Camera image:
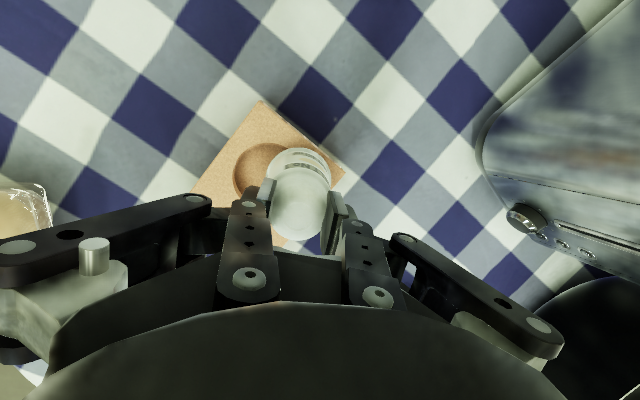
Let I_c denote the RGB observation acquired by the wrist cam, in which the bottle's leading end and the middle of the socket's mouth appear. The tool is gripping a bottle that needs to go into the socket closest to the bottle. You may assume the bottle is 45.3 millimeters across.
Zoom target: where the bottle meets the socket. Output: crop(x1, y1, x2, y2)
crop(200, 100, 400, 300)
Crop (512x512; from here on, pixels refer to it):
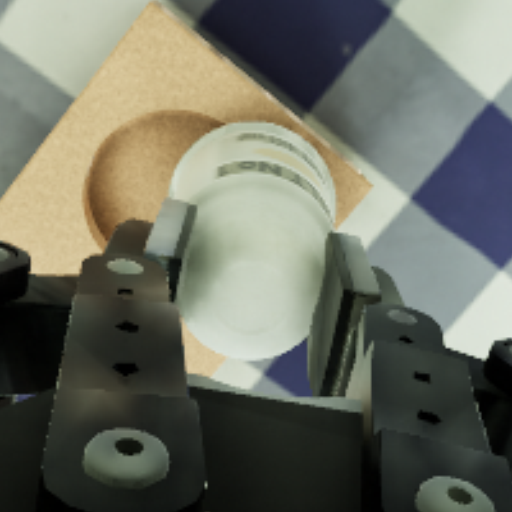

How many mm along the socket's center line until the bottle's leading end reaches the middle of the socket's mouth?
Can't tell exactly when looking along the axis: probably 0 to 6 mm. A side view would settle it.

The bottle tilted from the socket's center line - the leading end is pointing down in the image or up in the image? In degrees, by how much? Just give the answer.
1° down

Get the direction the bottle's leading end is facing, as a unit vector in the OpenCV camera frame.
[-0.06, -0.31, 0.95]

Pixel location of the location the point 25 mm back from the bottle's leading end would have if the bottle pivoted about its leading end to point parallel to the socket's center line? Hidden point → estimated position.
[259, 230]

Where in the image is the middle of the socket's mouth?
[177, 201]

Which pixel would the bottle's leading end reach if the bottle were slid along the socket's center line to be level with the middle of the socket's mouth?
[251, 201]

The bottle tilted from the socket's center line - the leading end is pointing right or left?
Right

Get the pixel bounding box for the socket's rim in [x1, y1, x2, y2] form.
[83, 109, 268, 286]

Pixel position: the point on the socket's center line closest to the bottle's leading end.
[176, 204]

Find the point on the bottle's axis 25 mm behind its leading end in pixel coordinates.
[252, 229]

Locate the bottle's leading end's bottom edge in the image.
[254, 282]

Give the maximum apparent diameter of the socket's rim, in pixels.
186

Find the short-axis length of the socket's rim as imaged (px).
176

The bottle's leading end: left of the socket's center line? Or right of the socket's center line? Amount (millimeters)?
20.4 mm right
